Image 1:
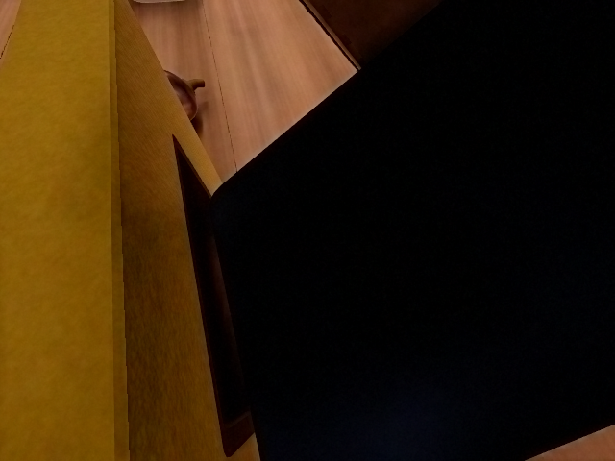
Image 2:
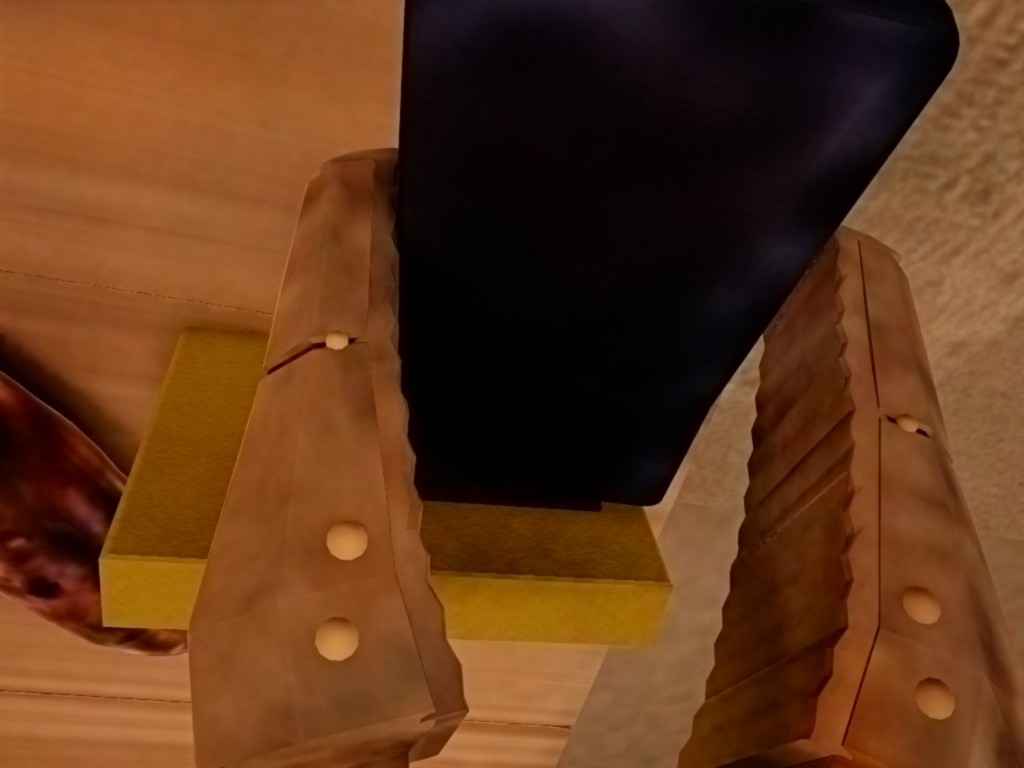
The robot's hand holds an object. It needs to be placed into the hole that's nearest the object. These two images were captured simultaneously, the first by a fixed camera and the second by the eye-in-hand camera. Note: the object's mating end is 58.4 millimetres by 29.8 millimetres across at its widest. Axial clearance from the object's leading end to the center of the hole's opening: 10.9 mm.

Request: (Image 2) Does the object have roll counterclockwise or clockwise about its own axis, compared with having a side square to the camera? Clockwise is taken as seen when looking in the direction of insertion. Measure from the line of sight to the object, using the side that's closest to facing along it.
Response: Counterclockwise
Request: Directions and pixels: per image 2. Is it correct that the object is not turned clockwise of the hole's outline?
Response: No
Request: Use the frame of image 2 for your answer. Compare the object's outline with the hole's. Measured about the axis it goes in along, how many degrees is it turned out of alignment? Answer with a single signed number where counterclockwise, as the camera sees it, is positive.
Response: -7 degrees
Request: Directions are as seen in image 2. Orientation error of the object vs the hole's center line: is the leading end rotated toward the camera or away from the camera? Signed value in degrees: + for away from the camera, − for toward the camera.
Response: 27
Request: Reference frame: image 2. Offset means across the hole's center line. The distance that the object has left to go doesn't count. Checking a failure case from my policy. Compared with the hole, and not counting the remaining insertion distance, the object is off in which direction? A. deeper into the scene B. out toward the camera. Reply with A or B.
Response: B
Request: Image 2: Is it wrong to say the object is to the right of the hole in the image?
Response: No
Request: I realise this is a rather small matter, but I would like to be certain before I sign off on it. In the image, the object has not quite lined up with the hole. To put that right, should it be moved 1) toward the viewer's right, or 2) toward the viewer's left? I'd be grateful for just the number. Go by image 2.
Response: 2
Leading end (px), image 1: (276, 324)
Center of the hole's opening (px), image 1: (221, 277)
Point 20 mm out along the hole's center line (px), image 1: (294, 252)
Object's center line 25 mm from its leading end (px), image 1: (378, 263)
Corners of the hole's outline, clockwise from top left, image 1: (176, 145), (219, 213), (264, 404), (224, 431)
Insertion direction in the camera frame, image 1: [-0.94, 0.31, -0.12]
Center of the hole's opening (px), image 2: (445, 450)
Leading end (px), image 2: (530, 435)
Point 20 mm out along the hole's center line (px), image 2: (458, 377)
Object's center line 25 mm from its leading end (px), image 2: (549, 376)
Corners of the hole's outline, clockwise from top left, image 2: (312, 399), (562, 420), (587, 505), (303, 487)
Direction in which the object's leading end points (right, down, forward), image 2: [-0.14, 0.52, 0.84]
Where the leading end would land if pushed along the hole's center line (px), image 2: (520, 474)
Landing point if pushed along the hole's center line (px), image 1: (226, 342)
